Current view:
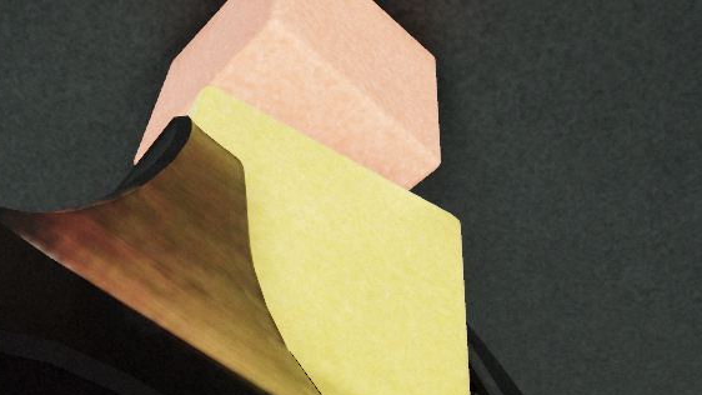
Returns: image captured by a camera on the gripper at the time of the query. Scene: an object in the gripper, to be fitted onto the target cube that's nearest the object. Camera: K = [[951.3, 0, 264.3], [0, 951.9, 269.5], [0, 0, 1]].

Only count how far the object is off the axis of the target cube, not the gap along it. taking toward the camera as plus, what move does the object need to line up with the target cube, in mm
-7.4 mm
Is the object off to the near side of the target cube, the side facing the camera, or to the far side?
near
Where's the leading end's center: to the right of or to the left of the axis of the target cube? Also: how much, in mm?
0.1 mm right
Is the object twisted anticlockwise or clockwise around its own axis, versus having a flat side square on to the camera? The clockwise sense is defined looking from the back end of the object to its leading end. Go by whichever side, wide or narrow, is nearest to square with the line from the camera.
clockwise
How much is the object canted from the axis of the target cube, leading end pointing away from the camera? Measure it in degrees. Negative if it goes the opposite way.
-1
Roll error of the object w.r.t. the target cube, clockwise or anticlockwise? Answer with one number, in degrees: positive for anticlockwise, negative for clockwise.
12
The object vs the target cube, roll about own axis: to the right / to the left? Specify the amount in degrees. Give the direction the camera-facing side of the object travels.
12° left
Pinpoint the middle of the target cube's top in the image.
(282, 167)
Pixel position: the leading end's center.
(268, 246)
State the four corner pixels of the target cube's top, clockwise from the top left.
(272, 17), (444, 167), (291, 288), (128, 166)
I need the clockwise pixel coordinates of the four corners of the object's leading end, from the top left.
(207, 76), (464, 216), (316, 379), (93, 273)
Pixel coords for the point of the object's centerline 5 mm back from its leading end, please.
(263, 271)
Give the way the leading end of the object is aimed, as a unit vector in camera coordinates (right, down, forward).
[0.12, -0.64, 0.76]
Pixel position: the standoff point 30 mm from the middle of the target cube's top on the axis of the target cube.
(259, 293)
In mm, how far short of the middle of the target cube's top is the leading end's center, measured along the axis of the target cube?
29.1 mm
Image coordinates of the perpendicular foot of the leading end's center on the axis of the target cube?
(260, 289)
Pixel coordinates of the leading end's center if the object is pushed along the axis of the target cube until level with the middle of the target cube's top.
(290, 126)
